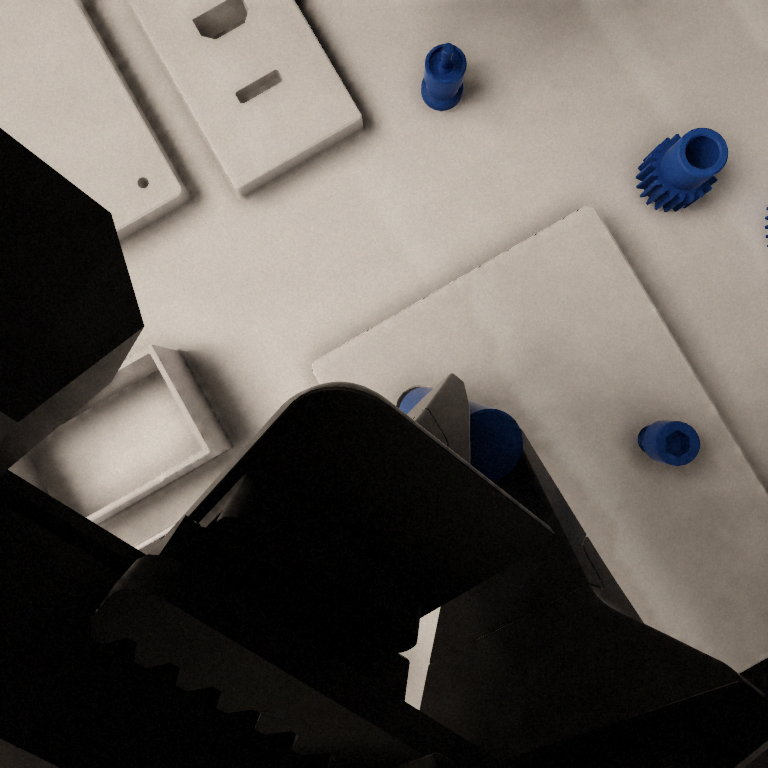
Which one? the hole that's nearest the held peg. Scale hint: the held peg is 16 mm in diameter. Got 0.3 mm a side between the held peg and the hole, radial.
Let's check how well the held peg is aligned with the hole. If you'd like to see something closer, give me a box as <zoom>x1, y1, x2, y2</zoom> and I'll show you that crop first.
<zoom>370, 360, 520, 510</zoom>
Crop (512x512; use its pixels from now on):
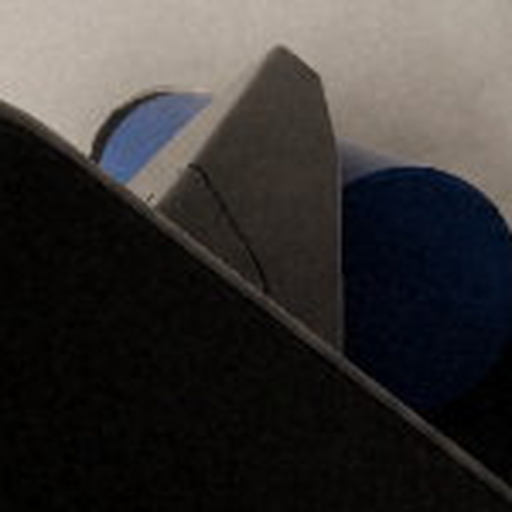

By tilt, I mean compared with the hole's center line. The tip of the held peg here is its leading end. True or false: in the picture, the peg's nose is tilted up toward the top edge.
True
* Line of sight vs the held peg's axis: 18 degrees
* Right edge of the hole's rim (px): (268, 176)
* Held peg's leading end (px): (183, 181)
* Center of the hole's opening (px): (177, 176)
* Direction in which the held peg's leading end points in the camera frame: [-0.21, -0.09, 0.97]

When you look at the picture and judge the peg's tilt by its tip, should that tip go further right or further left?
The tip should go further right.

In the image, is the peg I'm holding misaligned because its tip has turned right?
No
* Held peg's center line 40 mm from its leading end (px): (351, 266)
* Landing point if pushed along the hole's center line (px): (178, 179)
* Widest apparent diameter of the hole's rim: 182 px
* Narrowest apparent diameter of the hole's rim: 178 px
